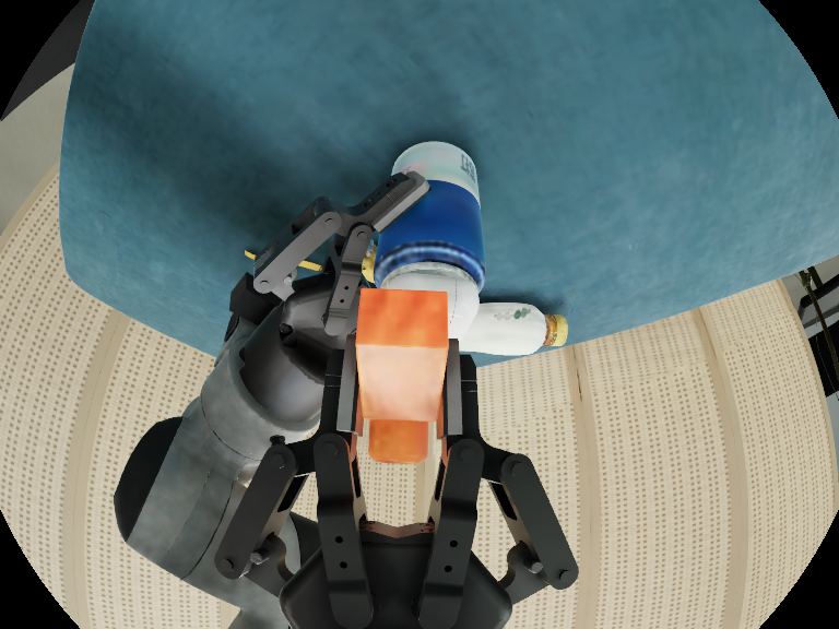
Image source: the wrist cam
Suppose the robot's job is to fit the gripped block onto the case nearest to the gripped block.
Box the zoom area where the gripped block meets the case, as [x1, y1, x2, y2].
[240, 150, 610, 520]
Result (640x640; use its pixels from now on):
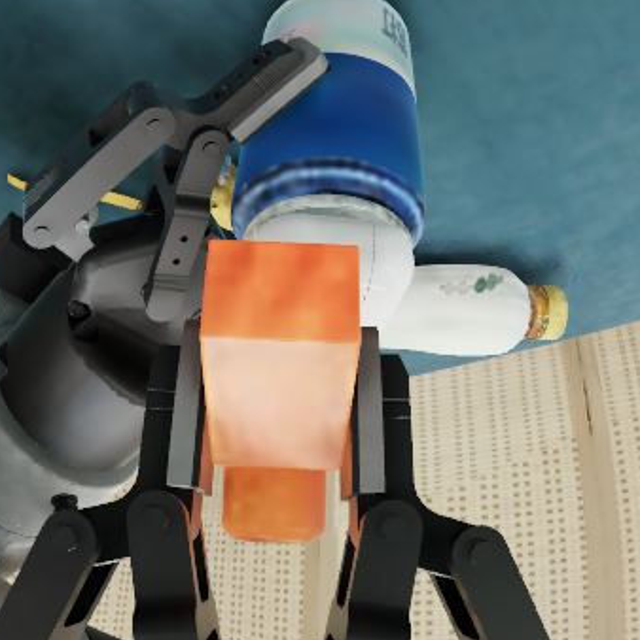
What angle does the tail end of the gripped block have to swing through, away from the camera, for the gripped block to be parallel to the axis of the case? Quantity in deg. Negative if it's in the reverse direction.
-7
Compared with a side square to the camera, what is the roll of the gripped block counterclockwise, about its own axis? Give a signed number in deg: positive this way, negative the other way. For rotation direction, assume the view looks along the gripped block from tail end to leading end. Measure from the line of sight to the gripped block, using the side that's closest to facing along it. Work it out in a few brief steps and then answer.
Across its leading end, its midline runs from [223, 295] to [342, 300]
Square to the camera, that would run from [223, 295] to [342, 300]
So it's rolled about 0°
So: 0
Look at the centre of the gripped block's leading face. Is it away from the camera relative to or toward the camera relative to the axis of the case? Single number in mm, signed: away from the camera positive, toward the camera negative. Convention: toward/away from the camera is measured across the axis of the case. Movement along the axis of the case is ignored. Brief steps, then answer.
Leading end at [283, 297], case at [325, 316]
Gap along the axis ≈ 7.2 mm
Pushed straight on, it lands at [284, 272]
Its miss has a component of 42.6 px toward the camera
Scale that way ≈ 1.77 px/mm
Offset = 42.6 / 1.77 = 24.1 mm
So: -24.1
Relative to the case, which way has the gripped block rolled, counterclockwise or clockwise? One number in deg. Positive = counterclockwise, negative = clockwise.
4
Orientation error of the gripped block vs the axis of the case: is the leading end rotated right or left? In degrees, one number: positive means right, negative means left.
-1
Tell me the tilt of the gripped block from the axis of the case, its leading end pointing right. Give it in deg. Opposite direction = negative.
-1
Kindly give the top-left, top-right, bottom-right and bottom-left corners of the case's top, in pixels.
[271, 275], [401, 287], [367, 348], [263, 340]
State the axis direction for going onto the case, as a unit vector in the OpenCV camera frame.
[0.03, -0.87, 0.50]
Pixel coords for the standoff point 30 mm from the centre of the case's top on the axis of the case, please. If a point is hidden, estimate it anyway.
[323, 416]
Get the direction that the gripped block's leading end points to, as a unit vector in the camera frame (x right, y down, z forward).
[0.02, -0.92, 0.38]
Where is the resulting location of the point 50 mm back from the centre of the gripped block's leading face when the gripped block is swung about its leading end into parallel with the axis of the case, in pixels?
[271, 504]
